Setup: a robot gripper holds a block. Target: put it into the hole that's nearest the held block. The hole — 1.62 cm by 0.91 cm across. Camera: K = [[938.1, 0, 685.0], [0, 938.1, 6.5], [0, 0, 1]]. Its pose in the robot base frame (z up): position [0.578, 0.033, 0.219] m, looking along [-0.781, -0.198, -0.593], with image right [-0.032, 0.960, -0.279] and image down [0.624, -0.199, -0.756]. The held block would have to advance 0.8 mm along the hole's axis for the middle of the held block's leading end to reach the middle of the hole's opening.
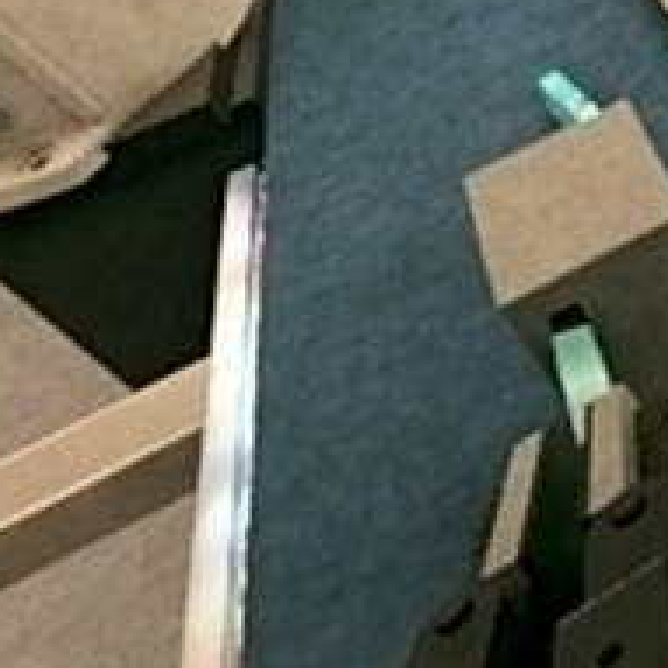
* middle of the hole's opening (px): (570, 335)
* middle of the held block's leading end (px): (575, 353)
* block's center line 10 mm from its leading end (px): (587, 394)
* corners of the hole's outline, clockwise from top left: (534, 323), (577, 301), (605, 347), (564, 368)
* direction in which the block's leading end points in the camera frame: [-0.33, -0.48, 0.81]
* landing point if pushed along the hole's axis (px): (574, 349)

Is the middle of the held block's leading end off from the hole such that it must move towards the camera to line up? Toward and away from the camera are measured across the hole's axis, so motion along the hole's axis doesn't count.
yes

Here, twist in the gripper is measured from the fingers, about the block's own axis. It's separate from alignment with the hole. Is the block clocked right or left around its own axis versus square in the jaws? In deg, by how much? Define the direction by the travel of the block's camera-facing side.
right, 21 deg

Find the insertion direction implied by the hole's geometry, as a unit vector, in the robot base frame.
[-0.92, -0.40, 0.00]

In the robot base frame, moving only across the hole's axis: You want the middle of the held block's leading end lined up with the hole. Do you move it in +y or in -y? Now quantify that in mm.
+y, 0.9 mm

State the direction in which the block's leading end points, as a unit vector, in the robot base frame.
[-0.92, -0.39, -0.02]

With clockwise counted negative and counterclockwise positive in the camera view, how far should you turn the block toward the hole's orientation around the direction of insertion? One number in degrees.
+14°

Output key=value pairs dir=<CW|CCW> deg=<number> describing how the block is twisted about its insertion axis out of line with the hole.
dir=CW deg=14
